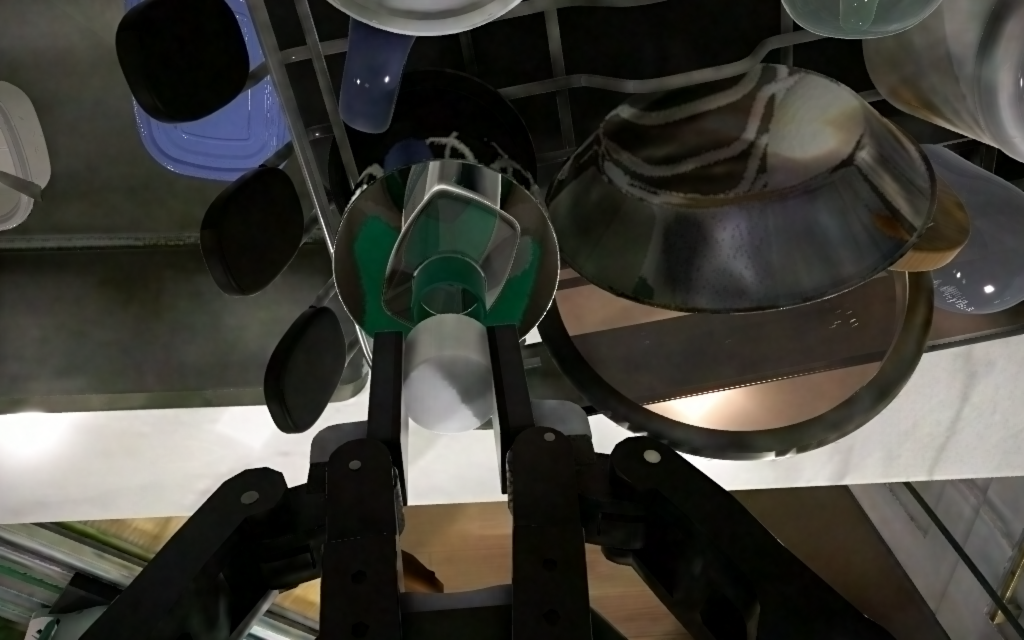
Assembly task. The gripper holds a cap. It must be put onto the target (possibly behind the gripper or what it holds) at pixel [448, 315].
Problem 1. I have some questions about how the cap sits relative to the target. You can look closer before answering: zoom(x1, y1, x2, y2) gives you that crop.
zoom(330, 240, 540, 450)
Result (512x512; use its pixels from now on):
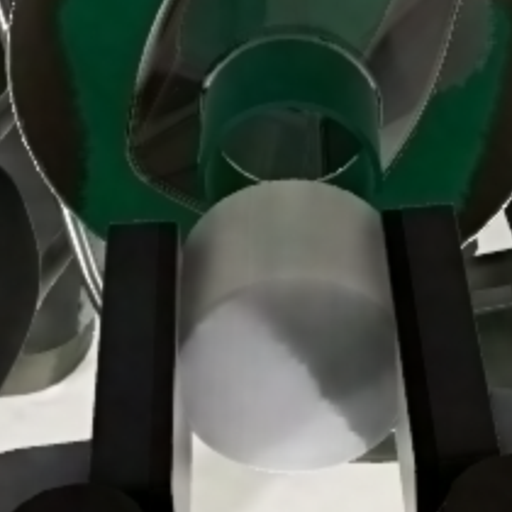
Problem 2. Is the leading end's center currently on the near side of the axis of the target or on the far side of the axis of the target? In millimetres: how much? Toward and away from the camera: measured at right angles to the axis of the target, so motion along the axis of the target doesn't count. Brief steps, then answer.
Leading end at [292, 276], target at [289, 184]
Gap along the axis ≈ 13.7 mm
Pushed straight on, it lands at [292, 210]
Its miss has a component of 26.0 px to the far side
Scale that way ≈ 7.99 px/mm
Offset = 26.0 / 7.99 = 3.3 mm
Answer: Far side, 3.3 mm
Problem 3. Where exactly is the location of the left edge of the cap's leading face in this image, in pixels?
[177, 277]
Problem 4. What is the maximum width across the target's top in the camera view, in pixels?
187 px
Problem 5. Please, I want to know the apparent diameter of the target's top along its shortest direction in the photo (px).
161 px
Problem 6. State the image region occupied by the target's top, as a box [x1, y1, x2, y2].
[195, 101, 382, 263]
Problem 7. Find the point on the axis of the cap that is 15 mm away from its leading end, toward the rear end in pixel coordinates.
[293, 362]
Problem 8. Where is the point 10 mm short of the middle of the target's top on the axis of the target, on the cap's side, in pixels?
[290, 231]
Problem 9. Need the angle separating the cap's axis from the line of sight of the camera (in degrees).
33°
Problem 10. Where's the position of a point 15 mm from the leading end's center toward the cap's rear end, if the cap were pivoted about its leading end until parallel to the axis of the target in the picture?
[292, 359]
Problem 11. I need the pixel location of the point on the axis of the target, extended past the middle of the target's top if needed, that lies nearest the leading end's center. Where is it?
[290, 249]
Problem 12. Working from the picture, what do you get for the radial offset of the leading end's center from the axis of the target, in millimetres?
3.3 mm
